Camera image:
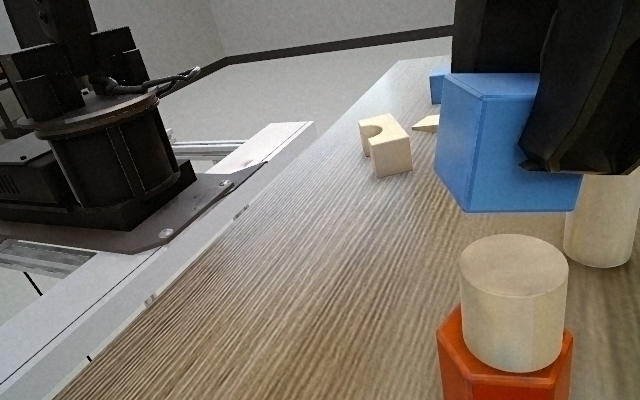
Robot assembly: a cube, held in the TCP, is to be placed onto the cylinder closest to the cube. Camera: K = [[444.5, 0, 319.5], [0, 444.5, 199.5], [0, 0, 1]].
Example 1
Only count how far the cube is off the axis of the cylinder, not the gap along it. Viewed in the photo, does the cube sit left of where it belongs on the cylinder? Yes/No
Yes
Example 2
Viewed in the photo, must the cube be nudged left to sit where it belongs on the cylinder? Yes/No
No
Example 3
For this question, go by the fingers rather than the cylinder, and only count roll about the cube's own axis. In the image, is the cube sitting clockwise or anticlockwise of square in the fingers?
clockwise
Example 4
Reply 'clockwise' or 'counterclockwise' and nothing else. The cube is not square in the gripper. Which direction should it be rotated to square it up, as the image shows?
counterclockwise
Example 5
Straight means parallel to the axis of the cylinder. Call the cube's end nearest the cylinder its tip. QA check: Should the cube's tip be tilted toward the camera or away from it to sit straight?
The tip should be tilted 7° away from the camera.
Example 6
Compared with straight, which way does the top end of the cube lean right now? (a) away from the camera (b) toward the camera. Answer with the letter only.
a
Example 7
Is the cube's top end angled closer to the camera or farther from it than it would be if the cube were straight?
It's angled farther from the camera.
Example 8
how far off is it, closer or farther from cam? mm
farther, 4 mm
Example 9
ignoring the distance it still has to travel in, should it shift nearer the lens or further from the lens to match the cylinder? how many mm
nearer the lens, 4 mm
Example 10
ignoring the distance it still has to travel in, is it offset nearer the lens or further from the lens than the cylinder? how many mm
further from the lens, 4 mm
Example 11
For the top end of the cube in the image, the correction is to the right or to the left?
left
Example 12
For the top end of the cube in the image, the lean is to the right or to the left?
right
